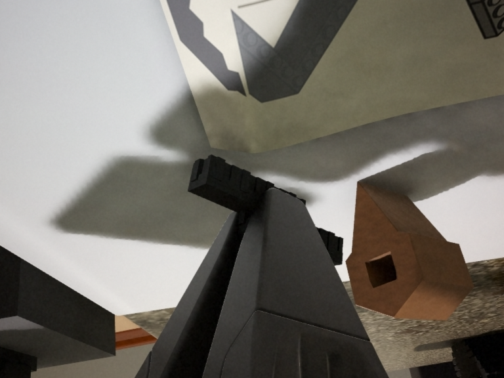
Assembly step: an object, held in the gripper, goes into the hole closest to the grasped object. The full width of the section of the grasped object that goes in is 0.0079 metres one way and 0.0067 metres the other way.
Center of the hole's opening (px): (380, 270)
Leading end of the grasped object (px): (333, 253)
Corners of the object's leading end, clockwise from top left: (324, 243), (345, 238), (343, 265), (322, 268)
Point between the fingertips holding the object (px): (266, 202)
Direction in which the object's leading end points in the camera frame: [0.77, 0.36, 0.53]
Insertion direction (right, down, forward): [0.77, 0.18, 0.61]
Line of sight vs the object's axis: 46°
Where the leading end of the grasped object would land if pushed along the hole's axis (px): (383, 261)

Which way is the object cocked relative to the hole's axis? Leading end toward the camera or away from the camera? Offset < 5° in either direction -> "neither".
neither

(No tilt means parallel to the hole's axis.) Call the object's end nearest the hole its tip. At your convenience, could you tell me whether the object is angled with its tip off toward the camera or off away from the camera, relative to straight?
Toward

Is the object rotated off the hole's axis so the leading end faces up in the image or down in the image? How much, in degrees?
Down, 11°

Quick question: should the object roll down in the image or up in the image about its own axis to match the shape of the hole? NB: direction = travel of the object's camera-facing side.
Up

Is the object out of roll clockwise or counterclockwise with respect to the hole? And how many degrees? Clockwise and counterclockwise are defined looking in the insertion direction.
Clockwise, 13°

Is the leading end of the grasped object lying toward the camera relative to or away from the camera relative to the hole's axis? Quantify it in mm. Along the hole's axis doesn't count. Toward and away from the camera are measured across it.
Toward, 1 mm

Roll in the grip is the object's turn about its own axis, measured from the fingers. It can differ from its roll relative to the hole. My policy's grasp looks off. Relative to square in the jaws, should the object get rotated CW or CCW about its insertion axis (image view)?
CCW

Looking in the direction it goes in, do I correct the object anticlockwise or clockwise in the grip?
anticlockwise
